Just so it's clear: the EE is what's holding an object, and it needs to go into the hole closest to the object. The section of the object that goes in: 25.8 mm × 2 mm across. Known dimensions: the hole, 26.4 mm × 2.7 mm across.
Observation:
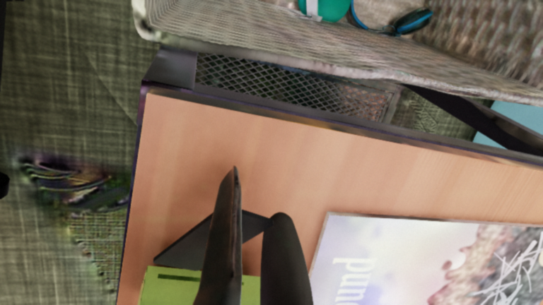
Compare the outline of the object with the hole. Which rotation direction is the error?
Counterclockwise
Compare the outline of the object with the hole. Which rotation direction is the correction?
Clockwise
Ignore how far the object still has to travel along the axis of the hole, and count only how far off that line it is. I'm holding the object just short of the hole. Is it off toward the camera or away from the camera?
It's off toward the camera.
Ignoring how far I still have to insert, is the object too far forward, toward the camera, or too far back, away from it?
It's too far forward.
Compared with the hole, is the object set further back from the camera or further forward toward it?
Further forward
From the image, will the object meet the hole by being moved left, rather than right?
No
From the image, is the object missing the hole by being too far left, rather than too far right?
Yes
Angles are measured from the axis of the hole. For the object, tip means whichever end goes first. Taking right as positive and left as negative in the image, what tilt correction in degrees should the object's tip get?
17°
